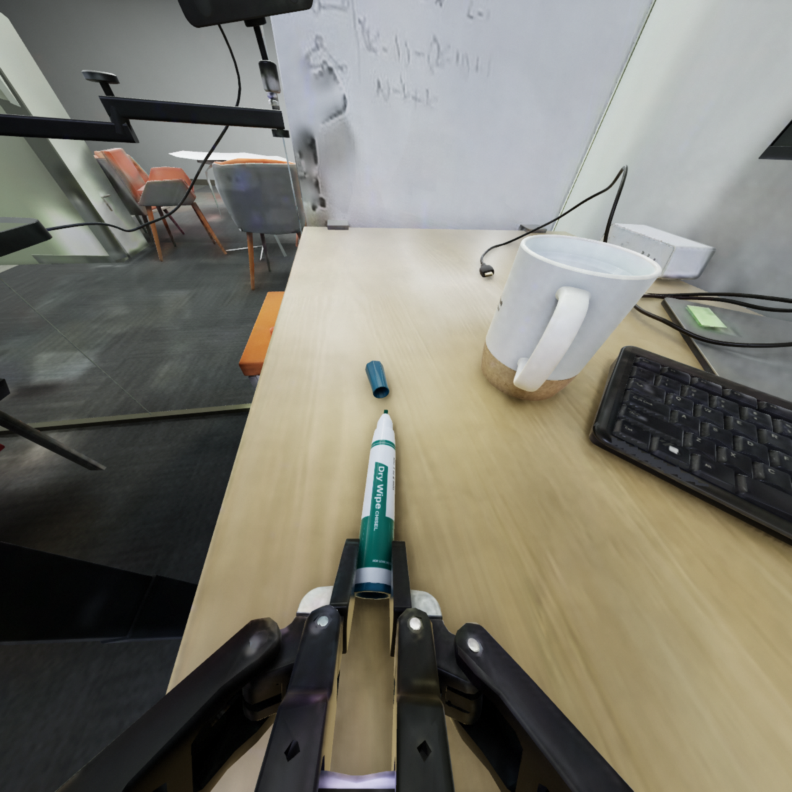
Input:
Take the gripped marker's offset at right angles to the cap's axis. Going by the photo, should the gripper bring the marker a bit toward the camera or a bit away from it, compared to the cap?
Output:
A bit toward the camera, 3.7 mm.
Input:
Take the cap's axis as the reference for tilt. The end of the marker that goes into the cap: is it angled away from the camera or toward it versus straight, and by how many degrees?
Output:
Away from the camera, 7°
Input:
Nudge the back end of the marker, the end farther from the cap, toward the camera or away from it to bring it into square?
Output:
Away from it
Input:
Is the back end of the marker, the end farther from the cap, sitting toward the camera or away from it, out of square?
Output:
Toward the camera
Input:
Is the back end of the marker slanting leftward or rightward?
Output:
It slants leftward.
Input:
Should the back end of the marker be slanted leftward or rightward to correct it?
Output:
It should be slanted rightward.
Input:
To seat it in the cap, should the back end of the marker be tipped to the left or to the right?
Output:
right
